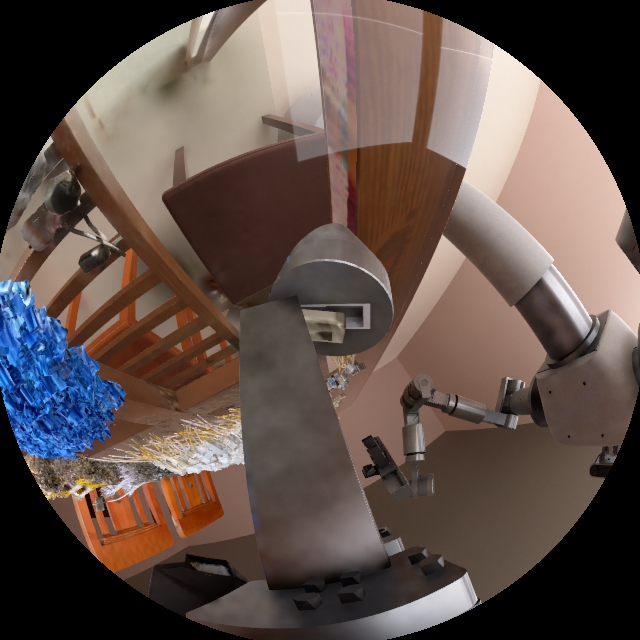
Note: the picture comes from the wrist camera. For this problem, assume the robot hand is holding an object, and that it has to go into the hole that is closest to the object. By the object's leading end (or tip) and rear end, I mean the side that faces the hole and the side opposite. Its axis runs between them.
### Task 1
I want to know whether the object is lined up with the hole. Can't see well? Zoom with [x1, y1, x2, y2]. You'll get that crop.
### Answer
[220, 250, 390, 420]
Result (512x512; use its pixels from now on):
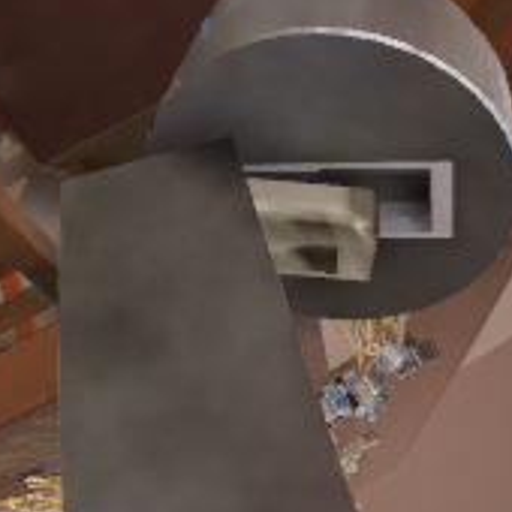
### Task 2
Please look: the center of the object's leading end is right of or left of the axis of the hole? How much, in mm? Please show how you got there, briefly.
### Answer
Leading end at (276, 208), hole at (329, 202)
Gap along the axis ≈ 1.4 mm
Pushed straight in, it lands at (278, 202)
Its miss has a component of 49.4 px left
Scale that way ≈ 6.98 px/mm
Offset = 49.4 / 6.98 = 7.1 mm
=> 7.1 mm left
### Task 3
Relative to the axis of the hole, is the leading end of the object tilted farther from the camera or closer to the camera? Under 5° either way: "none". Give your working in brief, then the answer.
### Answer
Leading end at (276, 208)
10 mm back along its center line: (269, 261)
If it were straight, that would be at (263, 260)
The difference has a component of 0.0 px farther from the camera
At about 4.97 px/mm, that's 0.0 / 4.97 = 0.0 mm
Its rear end leans asin(0.0 / 10) = 0° that way
=> none
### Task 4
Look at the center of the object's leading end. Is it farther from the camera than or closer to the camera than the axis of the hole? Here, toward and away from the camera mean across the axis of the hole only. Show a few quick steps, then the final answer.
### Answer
Leading end at (276, 208), hole at (329, 202)
Gap along the axis ≈ 1.4 mm
Pushed straight in, it lands at (278, 202)
Its miss has a component of 10.6 px farther from the camera
Scale that way ≈ 5.08 px/mm
Offset = 10.6 / 5.08 = 2.1 mm
=> Farther
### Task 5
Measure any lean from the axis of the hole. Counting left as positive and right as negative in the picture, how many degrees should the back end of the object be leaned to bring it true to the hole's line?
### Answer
4°
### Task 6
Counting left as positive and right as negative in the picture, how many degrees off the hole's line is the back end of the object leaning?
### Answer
-4°
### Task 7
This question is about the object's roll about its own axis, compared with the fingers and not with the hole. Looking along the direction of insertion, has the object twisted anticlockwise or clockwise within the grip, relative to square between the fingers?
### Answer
clockwise
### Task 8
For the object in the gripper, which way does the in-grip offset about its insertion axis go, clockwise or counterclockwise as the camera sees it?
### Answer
clockwise
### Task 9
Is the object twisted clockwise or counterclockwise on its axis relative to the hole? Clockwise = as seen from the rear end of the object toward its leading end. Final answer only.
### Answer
Clockwise
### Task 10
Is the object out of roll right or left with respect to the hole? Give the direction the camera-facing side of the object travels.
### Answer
Right
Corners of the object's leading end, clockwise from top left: (178, 172), (379, 189), (369, 243), (183, 226)
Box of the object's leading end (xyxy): [178, 172, 379, 243]
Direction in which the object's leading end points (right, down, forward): [0.07, -0.69, 0.72]
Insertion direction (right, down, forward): [0.15, -0.68, 0.72]
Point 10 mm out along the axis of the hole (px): (320, 253)
